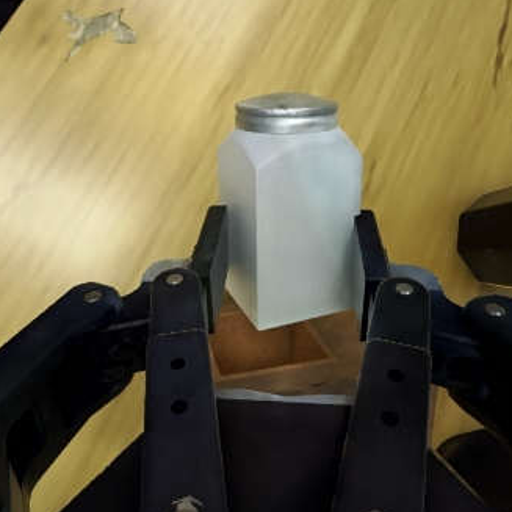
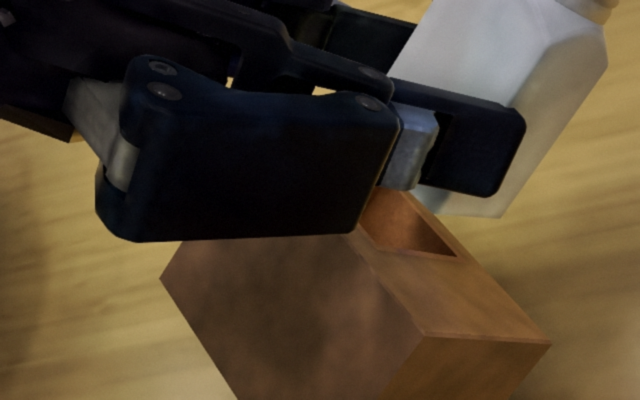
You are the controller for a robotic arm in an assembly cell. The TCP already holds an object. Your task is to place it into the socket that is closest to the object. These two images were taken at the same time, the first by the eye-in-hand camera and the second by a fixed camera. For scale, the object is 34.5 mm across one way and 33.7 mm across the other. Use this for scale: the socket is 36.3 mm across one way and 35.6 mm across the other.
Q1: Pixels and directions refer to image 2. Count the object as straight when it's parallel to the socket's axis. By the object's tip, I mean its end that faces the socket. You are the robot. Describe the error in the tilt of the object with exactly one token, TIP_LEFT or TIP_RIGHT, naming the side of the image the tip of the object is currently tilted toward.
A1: TIP_RIGHT

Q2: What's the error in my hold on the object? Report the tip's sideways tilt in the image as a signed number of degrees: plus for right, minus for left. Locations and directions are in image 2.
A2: 2°

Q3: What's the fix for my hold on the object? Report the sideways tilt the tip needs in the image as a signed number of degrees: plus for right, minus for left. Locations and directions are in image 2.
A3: -2°

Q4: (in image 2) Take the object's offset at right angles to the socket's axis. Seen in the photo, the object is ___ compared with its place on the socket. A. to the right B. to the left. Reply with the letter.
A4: A

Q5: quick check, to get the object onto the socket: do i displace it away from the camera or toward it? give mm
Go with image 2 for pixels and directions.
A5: away from the camera, 7.0 mm

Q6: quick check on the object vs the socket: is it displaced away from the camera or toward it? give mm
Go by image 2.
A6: toward the camera, 7.0 mm
